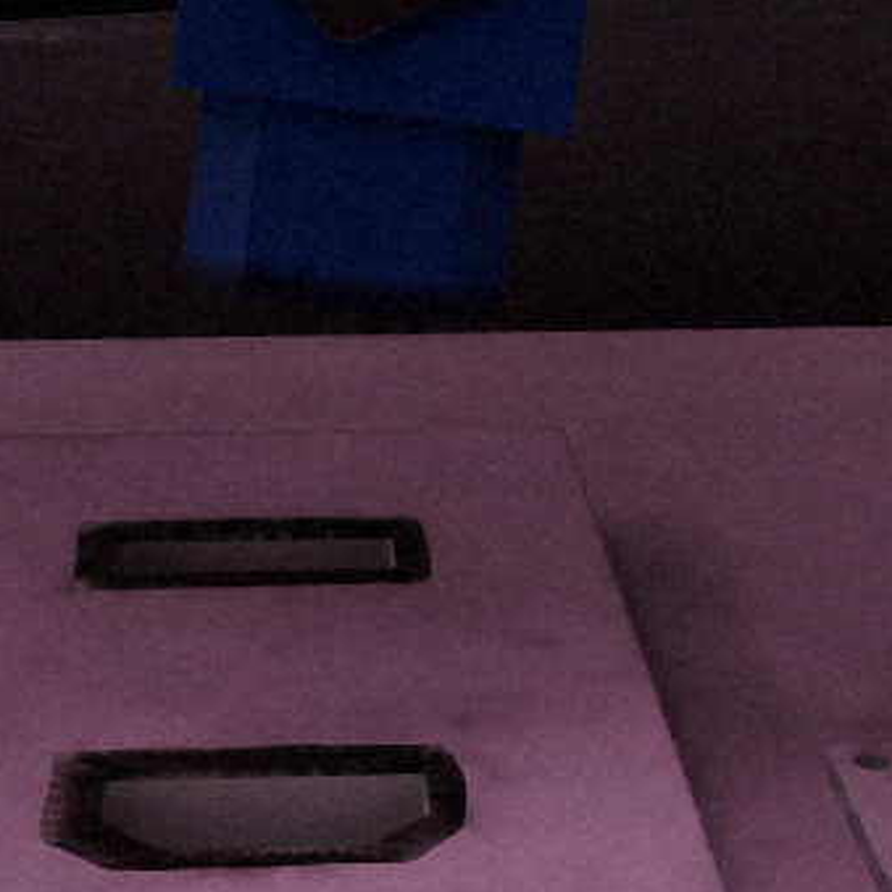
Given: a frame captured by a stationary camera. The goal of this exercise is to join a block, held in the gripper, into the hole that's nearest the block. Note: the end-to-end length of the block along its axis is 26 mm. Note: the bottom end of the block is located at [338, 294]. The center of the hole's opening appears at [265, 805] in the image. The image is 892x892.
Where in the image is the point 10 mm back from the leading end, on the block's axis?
[362, 113]
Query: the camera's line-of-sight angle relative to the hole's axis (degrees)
63
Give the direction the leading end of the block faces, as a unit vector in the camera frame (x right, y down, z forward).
[-0.13, 0.98, 0.15]
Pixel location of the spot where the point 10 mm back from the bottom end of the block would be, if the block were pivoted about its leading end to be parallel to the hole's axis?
[337, 115]
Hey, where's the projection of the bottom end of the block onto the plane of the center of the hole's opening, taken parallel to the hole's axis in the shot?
[340, 753]
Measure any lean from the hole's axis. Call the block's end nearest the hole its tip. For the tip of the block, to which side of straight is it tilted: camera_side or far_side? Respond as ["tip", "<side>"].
["tip", "camera_side"]
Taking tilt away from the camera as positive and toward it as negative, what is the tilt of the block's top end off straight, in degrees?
+7°
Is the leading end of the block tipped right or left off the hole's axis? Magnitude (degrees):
8° left
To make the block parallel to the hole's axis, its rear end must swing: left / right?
left
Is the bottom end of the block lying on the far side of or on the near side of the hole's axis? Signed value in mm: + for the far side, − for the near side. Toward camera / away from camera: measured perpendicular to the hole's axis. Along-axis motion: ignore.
6.2
